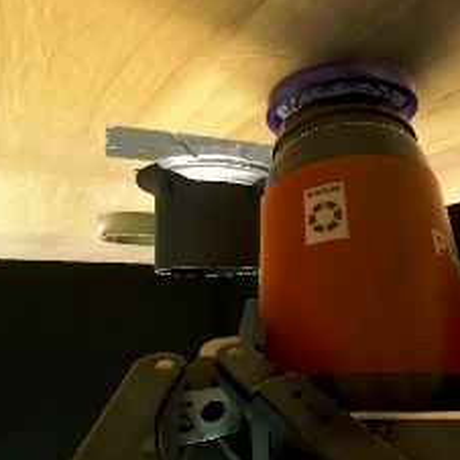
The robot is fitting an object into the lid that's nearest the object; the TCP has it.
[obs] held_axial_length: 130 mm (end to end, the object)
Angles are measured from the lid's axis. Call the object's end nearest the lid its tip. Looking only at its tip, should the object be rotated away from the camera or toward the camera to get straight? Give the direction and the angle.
Toward the camera, 16.9°

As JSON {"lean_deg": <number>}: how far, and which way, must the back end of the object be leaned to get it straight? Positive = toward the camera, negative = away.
{"lean_deg": -16.9}

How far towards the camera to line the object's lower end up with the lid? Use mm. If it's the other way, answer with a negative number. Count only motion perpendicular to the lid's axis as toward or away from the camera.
2

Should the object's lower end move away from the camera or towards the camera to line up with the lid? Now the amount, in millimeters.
towards, 2 mm

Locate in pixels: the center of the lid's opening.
(339, 117)

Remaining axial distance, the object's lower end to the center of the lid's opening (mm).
10 mm

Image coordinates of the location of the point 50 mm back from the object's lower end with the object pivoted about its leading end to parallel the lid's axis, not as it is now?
(348, 250)

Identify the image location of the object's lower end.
(341, 139)

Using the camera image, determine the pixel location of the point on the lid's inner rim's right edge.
(409, 110)

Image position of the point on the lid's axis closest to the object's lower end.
(340, 138)

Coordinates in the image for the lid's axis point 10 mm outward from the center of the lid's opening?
(340, 138)

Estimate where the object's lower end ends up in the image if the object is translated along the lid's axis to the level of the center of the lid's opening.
(339, 119)
